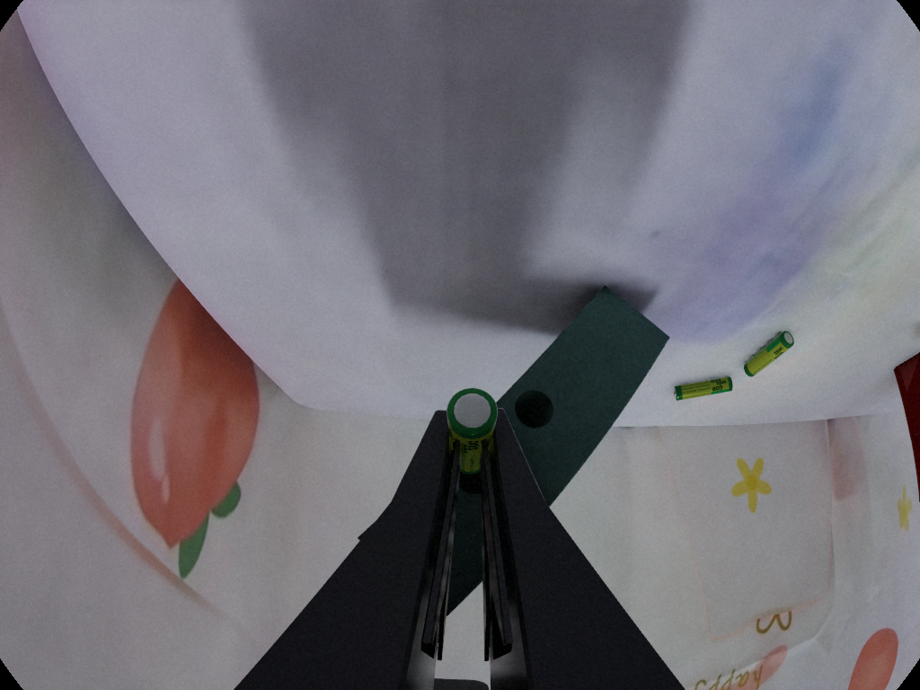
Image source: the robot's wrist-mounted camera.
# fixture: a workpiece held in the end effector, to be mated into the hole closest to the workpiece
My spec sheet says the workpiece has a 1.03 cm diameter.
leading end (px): [469, 458]
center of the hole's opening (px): [475, 472]
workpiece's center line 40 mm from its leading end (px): [472, 416]
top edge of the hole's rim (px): [474, 452]
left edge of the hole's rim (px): [453, 472]
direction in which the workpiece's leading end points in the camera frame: [0.01, 0.50, 0.87]
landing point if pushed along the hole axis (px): [469, 458]
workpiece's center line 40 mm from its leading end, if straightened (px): [485, 420]

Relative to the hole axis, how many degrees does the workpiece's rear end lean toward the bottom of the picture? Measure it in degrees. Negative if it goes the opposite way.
-1.4

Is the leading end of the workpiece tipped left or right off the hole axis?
right

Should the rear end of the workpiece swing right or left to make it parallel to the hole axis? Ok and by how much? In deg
right, 4.0 degrees

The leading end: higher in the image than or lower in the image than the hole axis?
higher

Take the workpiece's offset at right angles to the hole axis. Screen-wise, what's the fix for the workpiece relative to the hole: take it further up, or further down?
Take it further down on the screen.
